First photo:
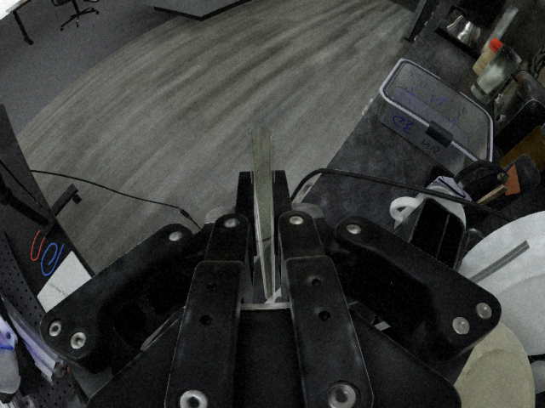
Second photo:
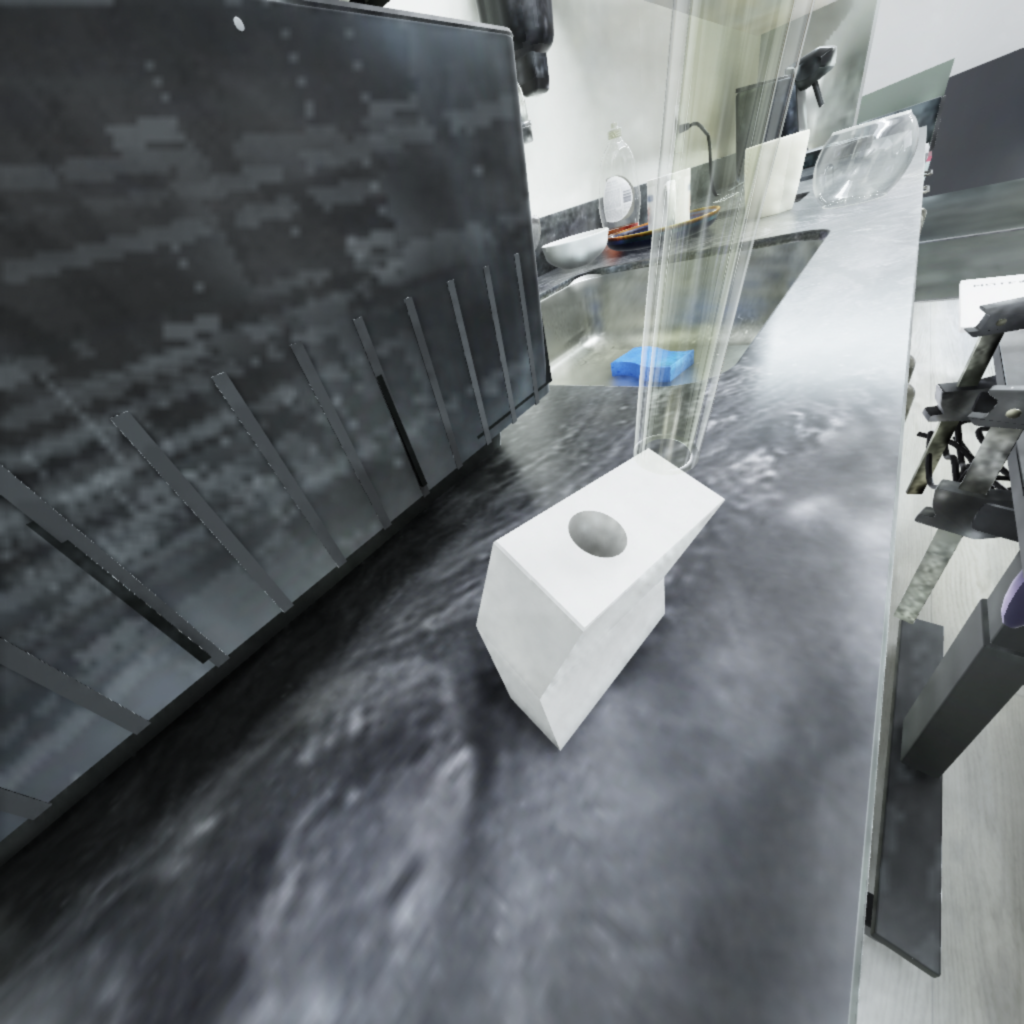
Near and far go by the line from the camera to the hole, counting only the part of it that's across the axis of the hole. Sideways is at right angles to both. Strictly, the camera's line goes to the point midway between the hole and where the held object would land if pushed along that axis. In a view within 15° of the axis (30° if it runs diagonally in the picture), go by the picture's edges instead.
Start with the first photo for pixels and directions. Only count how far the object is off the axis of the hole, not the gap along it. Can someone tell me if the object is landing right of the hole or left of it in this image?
It's landing left of it.
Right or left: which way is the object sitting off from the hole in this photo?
left
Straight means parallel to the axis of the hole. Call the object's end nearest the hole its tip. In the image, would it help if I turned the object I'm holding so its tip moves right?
Yes
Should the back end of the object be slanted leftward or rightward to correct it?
It should be slanted leftward.
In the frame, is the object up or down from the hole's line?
It's up from the line in the frame.
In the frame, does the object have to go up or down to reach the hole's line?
It has to go down in the frame.
